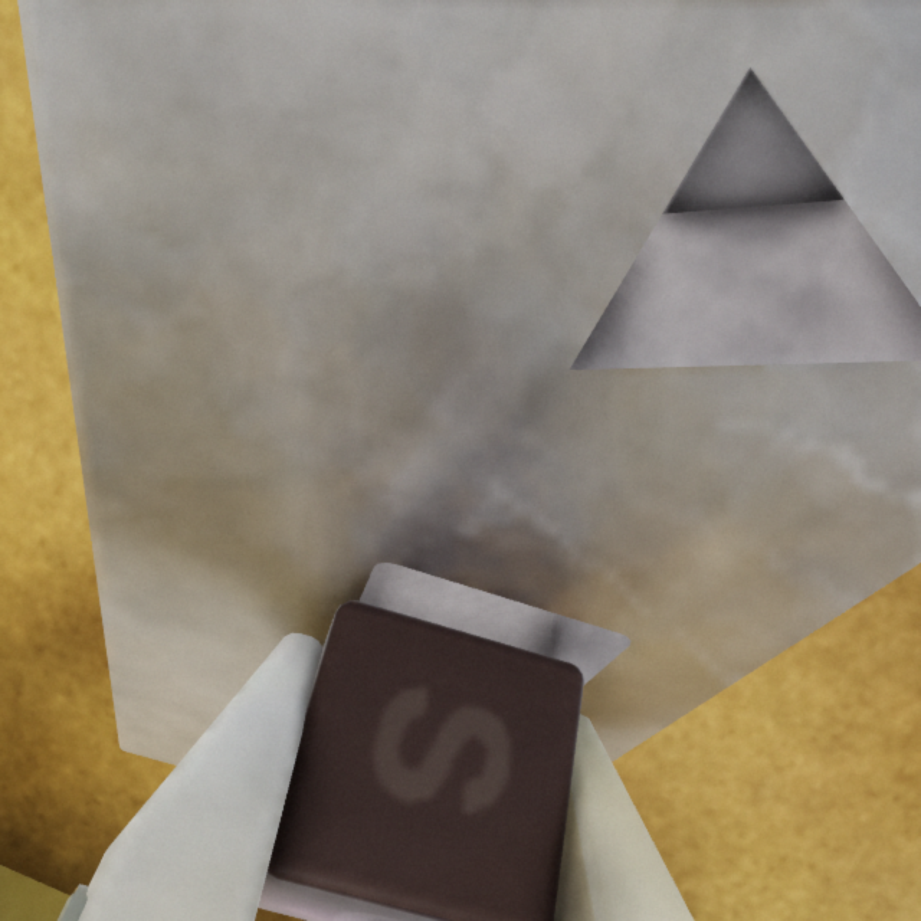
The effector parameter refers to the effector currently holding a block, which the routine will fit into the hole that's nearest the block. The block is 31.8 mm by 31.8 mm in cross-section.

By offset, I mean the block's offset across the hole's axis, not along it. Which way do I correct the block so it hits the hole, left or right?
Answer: right
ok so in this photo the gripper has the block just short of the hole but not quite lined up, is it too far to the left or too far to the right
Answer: too far to the left
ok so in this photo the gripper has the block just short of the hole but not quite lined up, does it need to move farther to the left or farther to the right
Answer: farther to the right
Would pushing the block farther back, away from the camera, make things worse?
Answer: Yes
